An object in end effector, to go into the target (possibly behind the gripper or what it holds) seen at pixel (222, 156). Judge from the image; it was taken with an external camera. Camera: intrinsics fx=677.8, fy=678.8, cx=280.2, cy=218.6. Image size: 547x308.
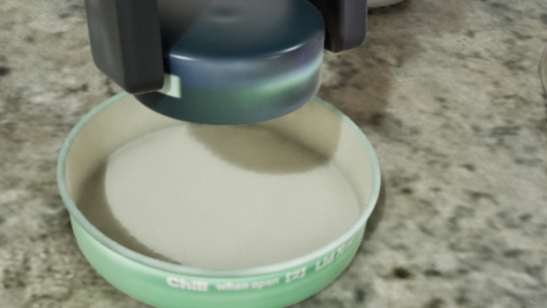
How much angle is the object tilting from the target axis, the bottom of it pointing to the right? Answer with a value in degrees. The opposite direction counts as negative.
2
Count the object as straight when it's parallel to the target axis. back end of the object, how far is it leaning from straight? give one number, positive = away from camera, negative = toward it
+4°
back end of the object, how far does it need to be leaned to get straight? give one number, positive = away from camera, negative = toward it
-4°
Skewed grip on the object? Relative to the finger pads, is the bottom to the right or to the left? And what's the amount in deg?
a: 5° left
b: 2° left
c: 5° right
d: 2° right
d
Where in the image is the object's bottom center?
(224, 76)
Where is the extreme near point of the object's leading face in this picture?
(223, 127)
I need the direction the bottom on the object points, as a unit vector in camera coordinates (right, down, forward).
[-0.03, 0.78, 0.63]
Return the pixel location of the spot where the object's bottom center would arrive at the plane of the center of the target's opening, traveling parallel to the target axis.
(222, 156)
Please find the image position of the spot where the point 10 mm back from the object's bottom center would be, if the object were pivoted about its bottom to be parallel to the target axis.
(226, 32)
